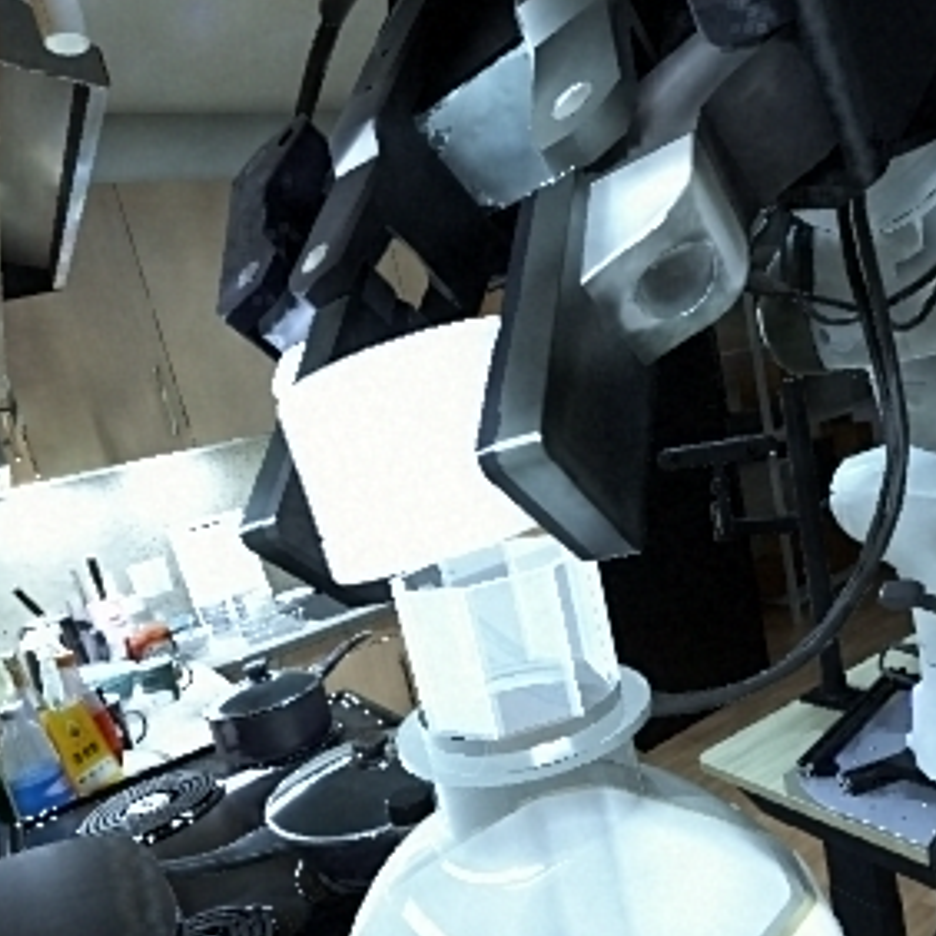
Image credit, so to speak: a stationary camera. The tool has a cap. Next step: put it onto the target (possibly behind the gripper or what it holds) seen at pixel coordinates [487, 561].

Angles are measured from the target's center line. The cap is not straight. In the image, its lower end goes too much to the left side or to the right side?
right

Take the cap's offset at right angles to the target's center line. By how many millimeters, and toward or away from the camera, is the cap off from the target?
4 mm toward the camera.

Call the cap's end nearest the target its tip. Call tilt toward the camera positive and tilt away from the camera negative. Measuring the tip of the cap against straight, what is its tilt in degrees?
+3°

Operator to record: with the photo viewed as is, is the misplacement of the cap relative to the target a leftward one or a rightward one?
Leftward
